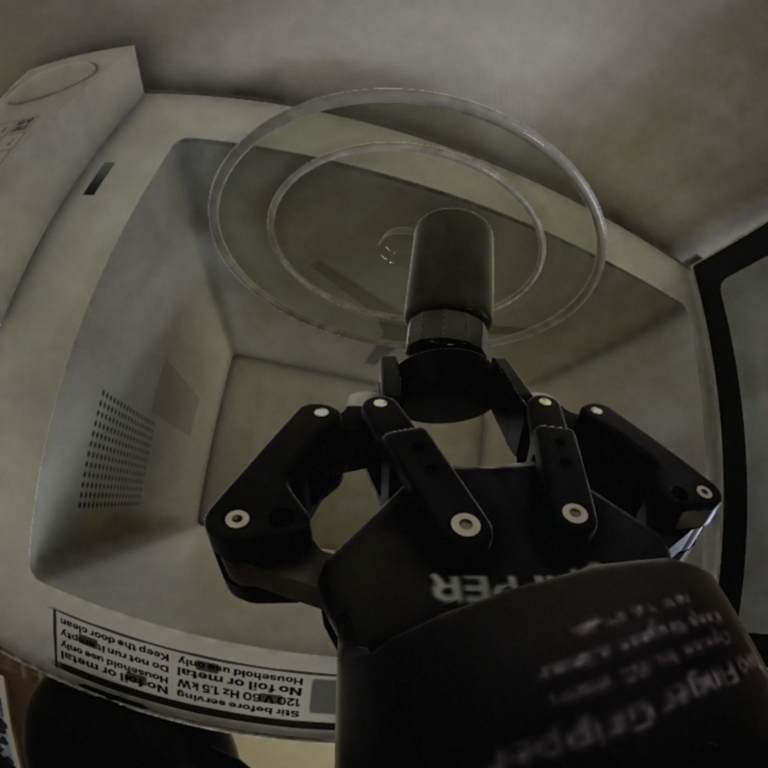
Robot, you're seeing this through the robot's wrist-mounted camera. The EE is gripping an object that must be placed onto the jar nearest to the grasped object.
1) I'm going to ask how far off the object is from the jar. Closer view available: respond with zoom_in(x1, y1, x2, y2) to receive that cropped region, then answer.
zoom_in(390, 300, 530, 440)
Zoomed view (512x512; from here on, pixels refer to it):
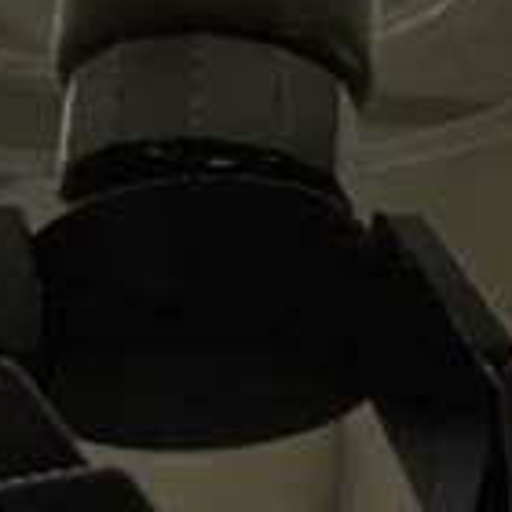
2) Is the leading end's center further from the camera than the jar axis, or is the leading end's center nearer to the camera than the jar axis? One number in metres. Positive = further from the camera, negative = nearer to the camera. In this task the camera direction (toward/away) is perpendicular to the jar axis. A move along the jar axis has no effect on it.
-0.0039
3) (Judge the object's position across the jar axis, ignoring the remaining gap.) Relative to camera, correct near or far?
Far
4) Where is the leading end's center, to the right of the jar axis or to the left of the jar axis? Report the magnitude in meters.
Left, 0.0005 m
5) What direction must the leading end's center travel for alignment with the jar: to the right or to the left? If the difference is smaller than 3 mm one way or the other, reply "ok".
ok
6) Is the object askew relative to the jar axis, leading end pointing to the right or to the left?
Left
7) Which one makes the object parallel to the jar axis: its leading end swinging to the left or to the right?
Right
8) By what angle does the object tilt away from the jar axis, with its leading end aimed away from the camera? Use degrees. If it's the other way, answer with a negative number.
+6
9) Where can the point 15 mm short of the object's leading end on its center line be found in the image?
(203, 377)
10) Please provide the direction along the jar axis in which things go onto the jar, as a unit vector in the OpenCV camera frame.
[0.13, -0.94, 0.31]
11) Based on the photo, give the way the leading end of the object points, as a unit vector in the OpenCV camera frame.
[0.00, -0.90, 0.43]
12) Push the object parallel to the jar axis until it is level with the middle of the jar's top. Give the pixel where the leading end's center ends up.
(200, 189)
